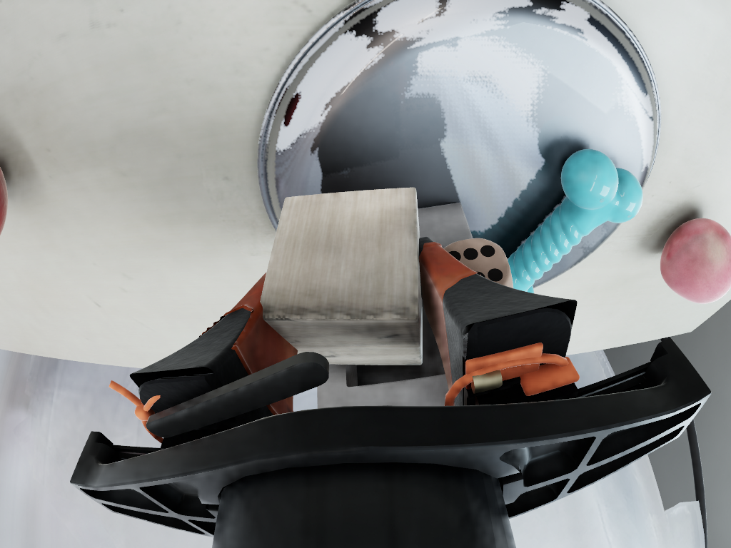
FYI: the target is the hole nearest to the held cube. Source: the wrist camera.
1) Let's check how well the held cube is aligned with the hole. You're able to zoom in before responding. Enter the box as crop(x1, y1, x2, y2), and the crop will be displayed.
crop(150, 150, 510, 510)
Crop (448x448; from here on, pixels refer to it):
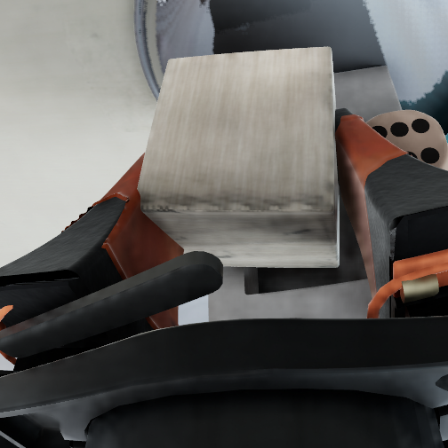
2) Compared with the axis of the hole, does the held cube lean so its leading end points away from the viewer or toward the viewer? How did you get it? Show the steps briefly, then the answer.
Leading end at (269, 199)
30 mm back along its center line: (251, 156)
If it were straight, that would be at (250, 149)
The difference has a component of 6.5 px toward the viewer
At about 2.78 px/mm, that's 6.5 / 2.78 = 2.3 mm
Its back end leans asin(2.3 / 30) = 4° that way, so its leading end points away from the viewer
Final answer: away
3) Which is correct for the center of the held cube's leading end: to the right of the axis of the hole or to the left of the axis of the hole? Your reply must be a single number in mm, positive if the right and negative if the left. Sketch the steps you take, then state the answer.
Leading end at (269, 199), hole at (314, 214)
Gap along the axis ≈ 4.3 mm
Pushed straight in, it lands at (271, 205)
Its miss has a component of 39.3 px to the left
Scale that way ≈ 2.89 px/mm
Offset = 39.3 / 2.89 = 13.6 mm
Final answer: -13.6
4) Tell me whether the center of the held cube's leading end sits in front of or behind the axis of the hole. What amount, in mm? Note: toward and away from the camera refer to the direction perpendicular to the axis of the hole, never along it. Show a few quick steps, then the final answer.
Leading end at (269, 199), hole at (314, 214)
Gap along the axis ≈ 4.3 mm
Pushed straight in, it lands at (271, 205)
Its miss has a component of 20.7 px away from the viewer
Scale that way ≈ 2.52 px/mm
Offset = 20.7 / 2.52 = 8.2 mm
Final answer: behind, 8.2 mm
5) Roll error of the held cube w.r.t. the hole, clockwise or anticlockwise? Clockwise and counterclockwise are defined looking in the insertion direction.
clockwise
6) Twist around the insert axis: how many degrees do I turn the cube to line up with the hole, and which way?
8°, counterclockwise
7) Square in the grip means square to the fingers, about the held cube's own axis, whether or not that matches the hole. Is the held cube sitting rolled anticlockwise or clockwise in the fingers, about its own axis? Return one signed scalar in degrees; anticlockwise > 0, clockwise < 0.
-11
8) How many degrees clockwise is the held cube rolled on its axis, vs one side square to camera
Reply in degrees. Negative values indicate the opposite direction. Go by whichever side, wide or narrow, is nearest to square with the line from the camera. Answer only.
24
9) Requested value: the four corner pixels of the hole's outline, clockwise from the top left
(239, 163), (373, 142), (403, 272), (244, 295)
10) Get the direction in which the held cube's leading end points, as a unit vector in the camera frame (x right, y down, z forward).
[0.17, 0.50, 0.85]
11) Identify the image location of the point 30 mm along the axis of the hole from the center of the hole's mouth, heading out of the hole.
(304, 166)
